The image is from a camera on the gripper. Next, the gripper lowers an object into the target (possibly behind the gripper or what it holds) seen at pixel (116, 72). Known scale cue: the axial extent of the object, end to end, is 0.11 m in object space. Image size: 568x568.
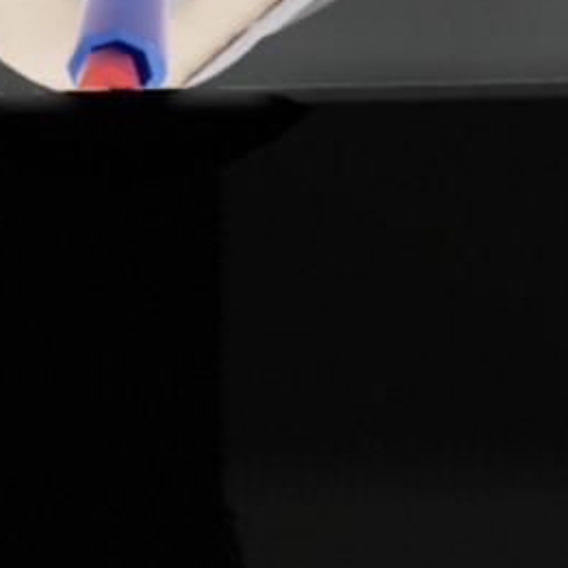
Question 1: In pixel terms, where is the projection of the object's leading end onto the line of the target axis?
[116, 76]
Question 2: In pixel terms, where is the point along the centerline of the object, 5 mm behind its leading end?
[107, 80]
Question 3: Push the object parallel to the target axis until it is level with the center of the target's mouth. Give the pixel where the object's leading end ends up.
[108, 71]
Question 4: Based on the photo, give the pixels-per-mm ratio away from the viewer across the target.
2.7
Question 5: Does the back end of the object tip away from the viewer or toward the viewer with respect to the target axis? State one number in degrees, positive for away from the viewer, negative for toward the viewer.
-13
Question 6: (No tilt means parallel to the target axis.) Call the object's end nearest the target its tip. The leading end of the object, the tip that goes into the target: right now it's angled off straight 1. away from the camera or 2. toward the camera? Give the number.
1
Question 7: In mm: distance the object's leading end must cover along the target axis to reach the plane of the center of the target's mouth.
2.8 mm
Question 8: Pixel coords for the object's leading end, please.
[108, 76]
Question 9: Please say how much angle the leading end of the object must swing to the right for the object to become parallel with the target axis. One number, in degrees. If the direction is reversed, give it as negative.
+3
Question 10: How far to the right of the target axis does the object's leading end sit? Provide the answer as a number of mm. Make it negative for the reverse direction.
-2.5
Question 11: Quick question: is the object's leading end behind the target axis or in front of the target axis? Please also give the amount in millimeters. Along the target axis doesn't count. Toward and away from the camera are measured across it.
Behind, 0.3 mm
